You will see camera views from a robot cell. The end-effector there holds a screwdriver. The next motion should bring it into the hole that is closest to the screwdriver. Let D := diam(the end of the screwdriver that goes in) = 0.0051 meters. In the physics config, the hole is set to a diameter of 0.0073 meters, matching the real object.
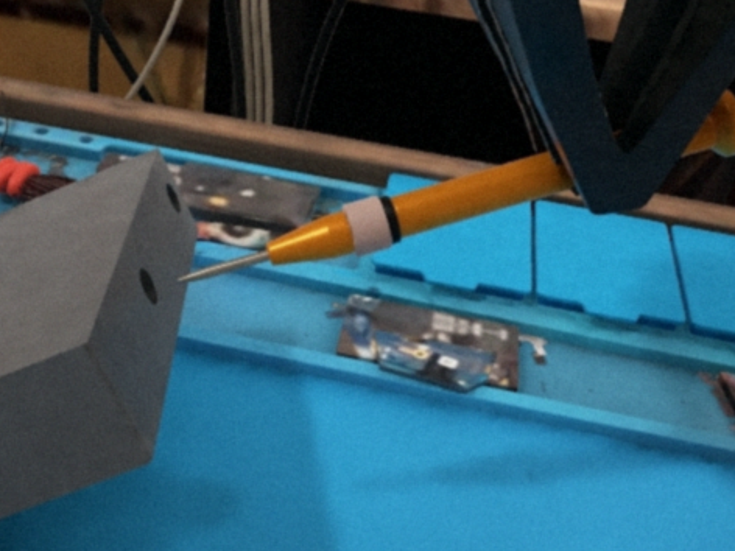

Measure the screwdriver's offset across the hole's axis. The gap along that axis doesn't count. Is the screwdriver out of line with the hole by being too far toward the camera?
No
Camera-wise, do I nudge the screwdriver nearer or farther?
nearer
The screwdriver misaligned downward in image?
Yes
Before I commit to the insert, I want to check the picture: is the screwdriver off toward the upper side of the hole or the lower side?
It's off toward the lower side in the picture.
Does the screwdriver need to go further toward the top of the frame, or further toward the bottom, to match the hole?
Further toward the top
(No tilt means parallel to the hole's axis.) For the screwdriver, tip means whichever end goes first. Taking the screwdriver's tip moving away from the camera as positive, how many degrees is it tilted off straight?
-10°
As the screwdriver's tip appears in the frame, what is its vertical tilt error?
Tip tilted up
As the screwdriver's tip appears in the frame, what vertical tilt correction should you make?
Tip tilted down
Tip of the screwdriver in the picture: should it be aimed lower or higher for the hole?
lower
